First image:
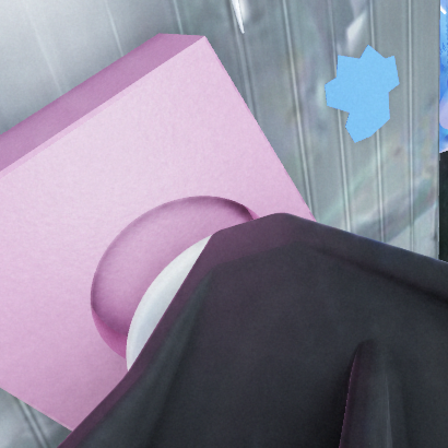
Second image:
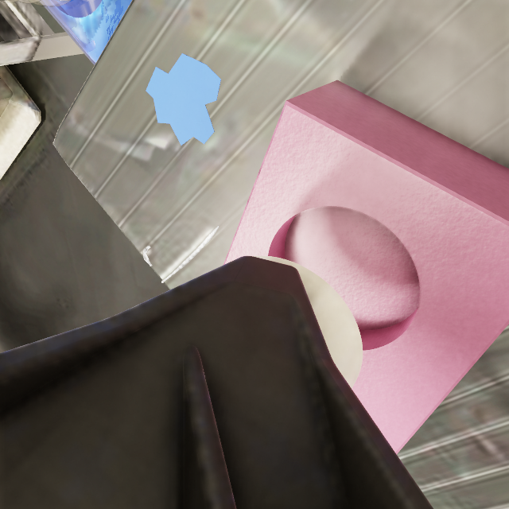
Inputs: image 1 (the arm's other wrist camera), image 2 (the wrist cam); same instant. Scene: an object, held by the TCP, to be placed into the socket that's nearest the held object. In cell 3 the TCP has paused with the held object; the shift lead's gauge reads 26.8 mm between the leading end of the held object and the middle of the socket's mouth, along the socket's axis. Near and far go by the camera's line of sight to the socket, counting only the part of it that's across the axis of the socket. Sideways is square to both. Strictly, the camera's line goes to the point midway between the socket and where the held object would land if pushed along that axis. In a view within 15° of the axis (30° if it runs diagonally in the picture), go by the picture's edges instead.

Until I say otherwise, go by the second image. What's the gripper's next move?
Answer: Move the object 3.1 mm right and 4.0 mm closer to the camera. Then push it straight in.
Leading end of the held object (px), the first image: [247, 327]
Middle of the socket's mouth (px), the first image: [195, 286]
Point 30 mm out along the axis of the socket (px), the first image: [248, 362]
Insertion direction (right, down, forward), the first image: [-0.53, -0.32, 0.79]
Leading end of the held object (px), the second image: [279, 334]
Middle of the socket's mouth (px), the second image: [338, 281]
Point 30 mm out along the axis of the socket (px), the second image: [291, 340]
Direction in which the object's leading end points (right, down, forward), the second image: [0.46, -0.41, 0.79]
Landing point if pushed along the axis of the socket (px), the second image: [321, 283]
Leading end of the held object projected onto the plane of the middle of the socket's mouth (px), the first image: [199, 265]

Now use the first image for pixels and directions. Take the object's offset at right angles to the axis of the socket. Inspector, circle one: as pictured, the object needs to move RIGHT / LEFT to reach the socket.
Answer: Left

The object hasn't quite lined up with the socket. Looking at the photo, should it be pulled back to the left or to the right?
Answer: It should be pulled back to the left.
